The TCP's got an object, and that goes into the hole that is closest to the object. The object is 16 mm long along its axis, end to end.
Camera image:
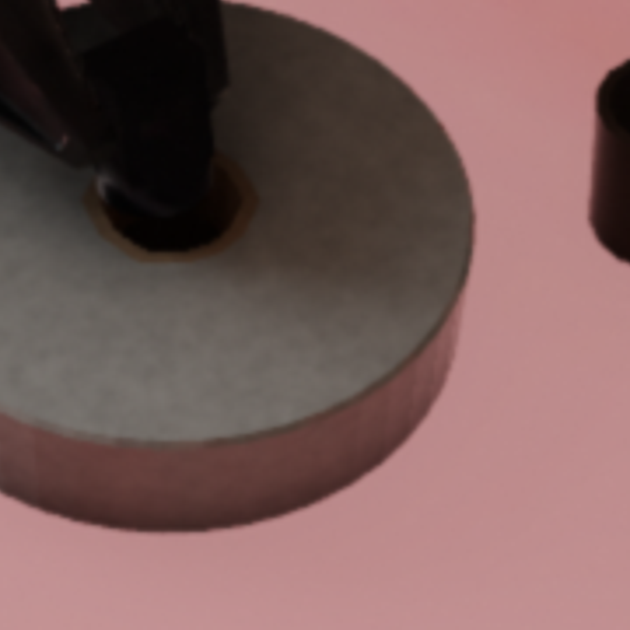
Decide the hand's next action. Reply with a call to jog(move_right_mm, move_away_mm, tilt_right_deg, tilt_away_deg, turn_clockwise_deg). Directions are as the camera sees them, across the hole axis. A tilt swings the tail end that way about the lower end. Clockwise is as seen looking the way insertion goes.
jog(1.5, 0.8, 5, -6, 0)
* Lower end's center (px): (155, 183)
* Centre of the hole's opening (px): (171, 200)
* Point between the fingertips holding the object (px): (159, 136)
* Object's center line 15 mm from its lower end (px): (140, 61)
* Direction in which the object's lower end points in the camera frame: [0.02, 0.68, 0.73]
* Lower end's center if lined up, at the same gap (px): (171, 177)
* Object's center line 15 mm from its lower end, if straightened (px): (154, 72)
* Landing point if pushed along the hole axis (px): (156, 205)
